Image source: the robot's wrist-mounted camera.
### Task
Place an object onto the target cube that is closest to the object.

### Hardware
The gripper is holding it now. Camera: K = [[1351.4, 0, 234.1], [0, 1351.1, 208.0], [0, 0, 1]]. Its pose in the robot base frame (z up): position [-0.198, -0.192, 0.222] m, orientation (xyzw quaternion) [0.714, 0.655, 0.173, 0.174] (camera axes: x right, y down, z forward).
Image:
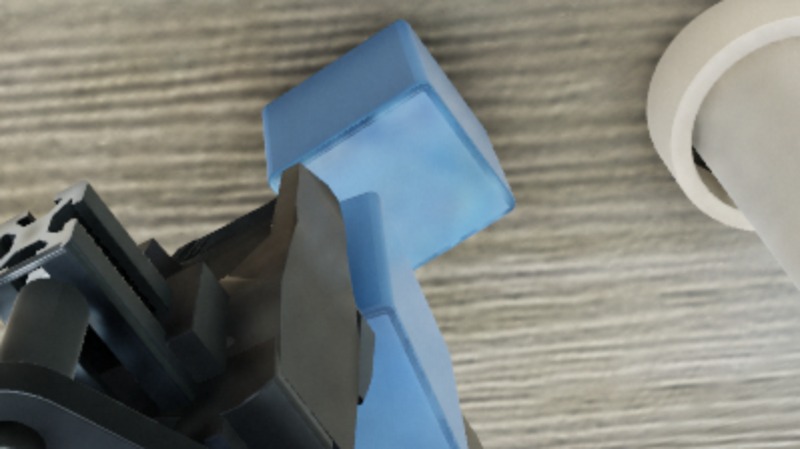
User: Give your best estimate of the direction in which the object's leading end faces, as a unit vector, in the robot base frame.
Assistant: [-0.03, 0.05, -1.00]
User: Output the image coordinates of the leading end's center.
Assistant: (312, 308)
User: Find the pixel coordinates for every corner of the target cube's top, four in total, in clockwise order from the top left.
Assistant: (264, 182), (426, 76), (521, 209), (364, 305)
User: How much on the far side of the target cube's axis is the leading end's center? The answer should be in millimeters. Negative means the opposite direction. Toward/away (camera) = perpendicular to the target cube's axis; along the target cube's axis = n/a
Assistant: -6
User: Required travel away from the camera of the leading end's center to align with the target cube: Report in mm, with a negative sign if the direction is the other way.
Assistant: 6
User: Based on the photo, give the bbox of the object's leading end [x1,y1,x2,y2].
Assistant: [166, 184, 451, 419]
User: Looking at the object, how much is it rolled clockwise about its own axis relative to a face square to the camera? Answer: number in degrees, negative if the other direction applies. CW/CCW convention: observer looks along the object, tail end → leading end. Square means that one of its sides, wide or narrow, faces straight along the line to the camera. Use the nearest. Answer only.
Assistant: -19
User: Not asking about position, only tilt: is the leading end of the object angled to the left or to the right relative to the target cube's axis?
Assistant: right
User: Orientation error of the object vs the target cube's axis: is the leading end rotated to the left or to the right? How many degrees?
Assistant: right, 3°
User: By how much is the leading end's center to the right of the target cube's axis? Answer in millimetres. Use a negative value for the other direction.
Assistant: -15
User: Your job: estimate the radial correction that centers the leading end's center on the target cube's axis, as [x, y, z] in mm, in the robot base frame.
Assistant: [4.3, 15.7, 0.0]
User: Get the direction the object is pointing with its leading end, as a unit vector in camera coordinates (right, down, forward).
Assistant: [0.02, -0.51, 0.86]
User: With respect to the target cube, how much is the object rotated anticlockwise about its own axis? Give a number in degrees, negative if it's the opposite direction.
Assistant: -14
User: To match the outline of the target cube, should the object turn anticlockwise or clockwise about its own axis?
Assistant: anticlockwise
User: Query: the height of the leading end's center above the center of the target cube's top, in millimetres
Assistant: 38 mm
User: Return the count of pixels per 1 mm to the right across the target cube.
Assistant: 6.2
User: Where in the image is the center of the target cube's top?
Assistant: (393, 195)
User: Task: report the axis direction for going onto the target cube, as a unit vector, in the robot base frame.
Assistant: [0.00, 0.00, -1.00]
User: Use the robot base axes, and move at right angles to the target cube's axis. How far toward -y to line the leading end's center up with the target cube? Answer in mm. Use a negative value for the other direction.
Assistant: -16
